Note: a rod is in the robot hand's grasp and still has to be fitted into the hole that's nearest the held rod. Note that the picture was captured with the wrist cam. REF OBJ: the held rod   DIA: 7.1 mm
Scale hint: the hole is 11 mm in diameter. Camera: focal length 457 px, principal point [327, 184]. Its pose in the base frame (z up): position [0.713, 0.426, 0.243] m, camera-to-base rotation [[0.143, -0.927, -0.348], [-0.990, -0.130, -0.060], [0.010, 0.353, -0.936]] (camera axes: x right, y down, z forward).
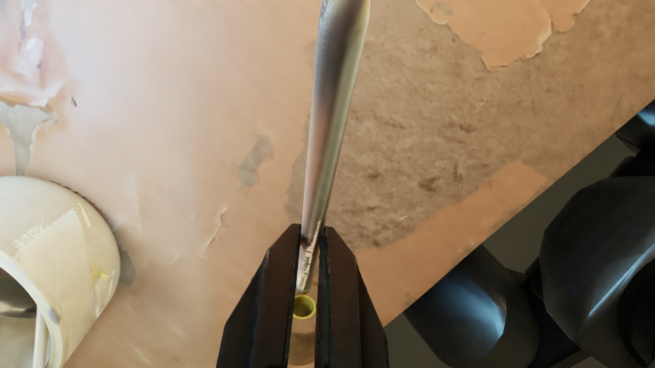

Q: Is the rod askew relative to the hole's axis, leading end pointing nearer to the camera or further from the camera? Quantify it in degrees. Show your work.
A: If it were straight, the rod would be seen about 36° from end-on
It's seen about 13° from end-on
Its rear end leans 36 - 13 = 23° nearer to the camera, so its leading end points further from the camera
=> 23° further
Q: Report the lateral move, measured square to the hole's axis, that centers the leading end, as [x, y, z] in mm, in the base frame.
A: [-0.5, -0.2, 1.4]
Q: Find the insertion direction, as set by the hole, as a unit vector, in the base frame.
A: [-0.94, -0.04, -0.35]
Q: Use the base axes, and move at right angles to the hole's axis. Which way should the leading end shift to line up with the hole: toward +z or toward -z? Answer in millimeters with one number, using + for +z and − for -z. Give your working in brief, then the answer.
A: Move to the right ≈ 0.2 mm, along [0.04, -1.00, 0.02]
Move further from the camera ≈ -1.5 mm, along [0.35, -0.01, -0.94]
z: 0.2 × 0.02 + -1.5 × -0.94 = 1.4 mm
=> 1.4
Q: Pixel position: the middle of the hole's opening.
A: [302, 306]
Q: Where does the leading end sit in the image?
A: [303, 286]
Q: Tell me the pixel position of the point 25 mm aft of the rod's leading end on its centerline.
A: [305, 272]
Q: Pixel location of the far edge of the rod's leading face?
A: [304, 278]
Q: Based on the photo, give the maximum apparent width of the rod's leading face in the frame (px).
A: 16
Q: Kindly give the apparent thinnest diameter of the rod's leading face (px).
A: 16
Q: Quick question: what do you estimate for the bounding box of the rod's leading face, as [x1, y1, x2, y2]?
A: [295, 278, 311, 294]
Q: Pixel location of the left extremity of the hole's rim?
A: [290, 305]
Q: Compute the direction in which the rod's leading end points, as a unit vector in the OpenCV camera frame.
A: [-0.08, 0.43, 0.90]
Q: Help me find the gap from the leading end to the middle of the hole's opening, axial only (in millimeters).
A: 13.7
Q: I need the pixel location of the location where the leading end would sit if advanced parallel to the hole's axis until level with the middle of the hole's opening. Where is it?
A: [301, 303]
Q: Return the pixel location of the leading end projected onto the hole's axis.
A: [303, 289]
